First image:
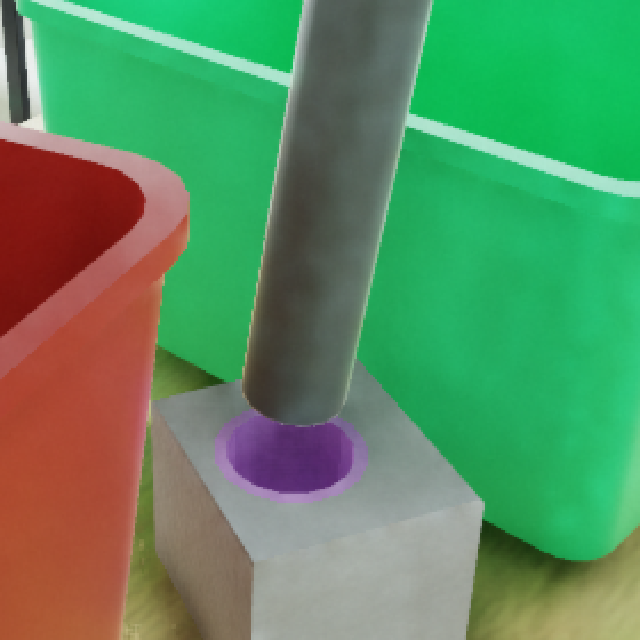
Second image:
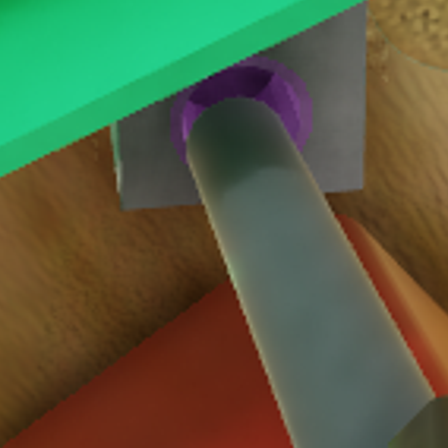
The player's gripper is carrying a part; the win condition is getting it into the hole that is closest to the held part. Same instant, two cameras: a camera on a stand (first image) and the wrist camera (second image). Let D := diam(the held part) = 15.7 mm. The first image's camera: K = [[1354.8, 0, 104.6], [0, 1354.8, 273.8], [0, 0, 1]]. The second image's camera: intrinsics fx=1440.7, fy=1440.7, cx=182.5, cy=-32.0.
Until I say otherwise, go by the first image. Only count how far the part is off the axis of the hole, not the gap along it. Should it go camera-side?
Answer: Yes.
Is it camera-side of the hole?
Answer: No.
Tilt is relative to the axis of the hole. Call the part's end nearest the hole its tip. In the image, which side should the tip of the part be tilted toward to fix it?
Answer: Right
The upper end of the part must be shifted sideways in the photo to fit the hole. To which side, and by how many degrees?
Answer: Left, 7°
